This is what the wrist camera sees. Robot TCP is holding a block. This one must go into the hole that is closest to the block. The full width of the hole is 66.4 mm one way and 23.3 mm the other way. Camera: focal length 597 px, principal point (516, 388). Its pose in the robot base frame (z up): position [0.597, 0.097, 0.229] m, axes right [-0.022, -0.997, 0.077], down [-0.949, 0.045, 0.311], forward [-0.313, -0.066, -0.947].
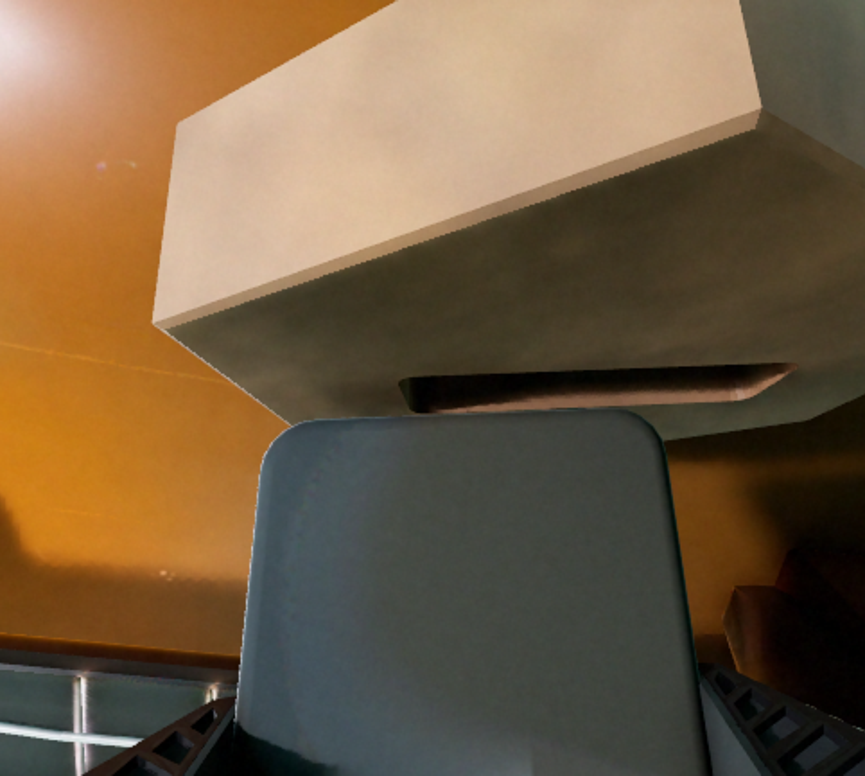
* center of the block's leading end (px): (467, 426)
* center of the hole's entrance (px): (593, 390)
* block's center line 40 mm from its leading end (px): (474, 693)
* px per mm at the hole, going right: 5.7
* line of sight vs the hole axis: 74°
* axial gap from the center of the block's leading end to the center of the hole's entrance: 6 mm
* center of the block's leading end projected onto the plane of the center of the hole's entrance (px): (466, 390)
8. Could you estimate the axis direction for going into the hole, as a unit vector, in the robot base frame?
[0.82, 0.00, -0.57]
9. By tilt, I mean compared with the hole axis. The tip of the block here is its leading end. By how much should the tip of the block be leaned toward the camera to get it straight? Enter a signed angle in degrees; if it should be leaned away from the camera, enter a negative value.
4°
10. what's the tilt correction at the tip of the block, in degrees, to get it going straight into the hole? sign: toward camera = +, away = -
+4°
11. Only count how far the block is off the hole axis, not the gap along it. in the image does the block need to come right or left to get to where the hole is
right
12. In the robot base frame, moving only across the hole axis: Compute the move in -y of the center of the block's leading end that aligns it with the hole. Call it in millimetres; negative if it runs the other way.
22
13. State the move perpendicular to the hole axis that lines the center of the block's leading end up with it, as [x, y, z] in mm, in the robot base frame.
[-1.9, -22.4, -2.6]
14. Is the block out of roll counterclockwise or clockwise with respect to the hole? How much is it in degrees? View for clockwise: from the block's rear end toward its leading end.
counterclockwise, 1°
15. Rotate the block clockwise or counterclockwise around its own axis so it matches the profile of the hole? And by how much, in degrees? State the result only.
clockwise, 1°
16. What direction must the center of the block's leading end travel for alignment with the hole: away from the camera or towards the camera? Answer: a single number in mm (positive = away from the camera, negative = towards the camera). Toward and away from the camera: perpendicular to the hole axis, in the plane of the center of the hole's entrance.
5
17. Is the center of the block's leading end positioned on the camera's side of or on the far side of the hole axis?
camera's side
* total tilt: 4°
